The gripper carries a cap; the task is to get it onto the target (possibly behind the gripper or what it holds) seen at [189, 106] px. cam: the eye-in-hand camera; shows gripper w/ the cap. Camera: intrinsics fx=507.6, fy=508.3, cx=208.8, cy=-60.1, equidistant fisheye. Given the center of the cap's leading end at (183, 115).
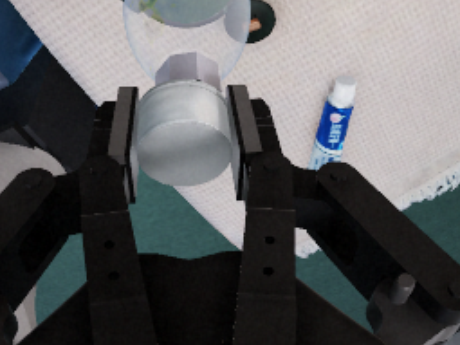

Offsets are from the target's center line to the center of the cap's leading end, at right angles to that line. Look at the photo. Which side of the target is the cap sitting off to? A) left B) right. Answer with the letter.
A
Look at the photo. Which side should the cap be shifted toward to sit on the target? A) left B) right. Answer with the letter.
B
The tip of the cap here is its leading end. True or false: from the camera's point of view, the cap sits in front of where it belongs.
True
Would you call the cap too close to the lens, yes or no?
Yes
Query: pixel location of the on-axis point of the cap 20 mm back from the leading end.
(184, 154)
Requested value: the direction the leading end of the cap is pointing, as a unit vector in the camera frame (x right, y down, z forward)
[-0.06, -0.37, 0.93]
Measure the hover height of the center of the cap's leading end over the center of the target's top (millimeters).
7 mm
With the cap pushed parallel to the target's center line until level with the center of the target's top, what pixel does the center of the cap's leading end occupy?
(182, 103)
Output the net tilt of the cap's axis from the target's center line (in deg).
1°
